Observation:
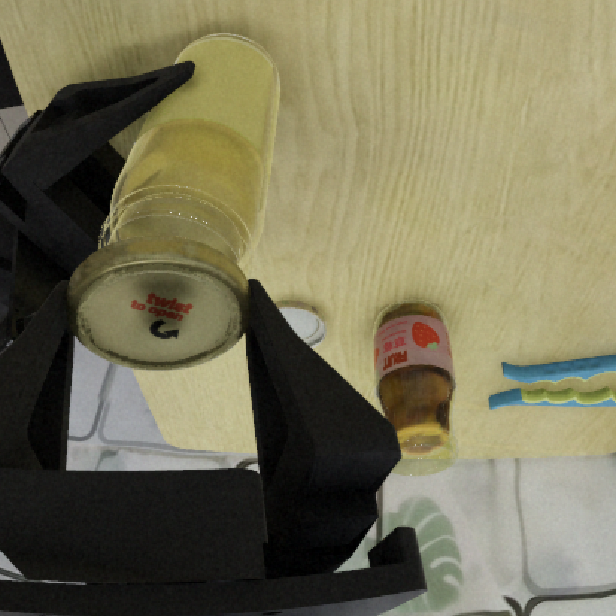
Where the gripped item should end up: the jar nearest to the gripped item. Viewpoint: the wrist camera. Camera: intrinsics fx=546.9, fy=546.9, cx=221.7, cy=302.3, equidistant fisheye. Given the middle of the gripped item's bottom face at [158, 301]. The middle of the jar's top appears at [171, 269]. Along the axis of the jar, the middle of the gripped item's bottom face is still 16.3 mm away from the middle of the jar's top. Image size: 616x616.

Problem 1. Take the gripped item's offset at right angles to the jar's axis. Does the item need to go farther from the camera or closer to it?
Farther from the camera, by 2 mm.

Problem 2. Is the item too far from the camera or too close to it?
Too close to the camera, by 2 mm.

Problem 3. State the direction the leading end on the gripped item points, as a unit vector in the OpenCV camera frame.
[-0.07, -0.76, 0.64]

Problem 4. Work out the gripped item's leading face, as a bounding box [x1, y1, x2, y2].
[67, 233, 250, 354]

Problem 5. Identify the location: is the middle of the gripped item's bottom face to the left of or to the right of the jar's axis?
Left

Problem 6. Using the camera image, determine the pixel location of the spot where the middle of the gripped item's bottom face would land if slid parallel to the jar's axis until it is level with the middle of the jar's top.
[169, 263]

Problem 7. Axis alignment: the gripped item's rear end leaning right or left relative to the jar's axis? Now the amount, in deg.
Right, 11°

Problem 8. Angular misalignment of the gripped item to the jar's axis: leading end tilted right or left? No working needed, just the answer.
Left
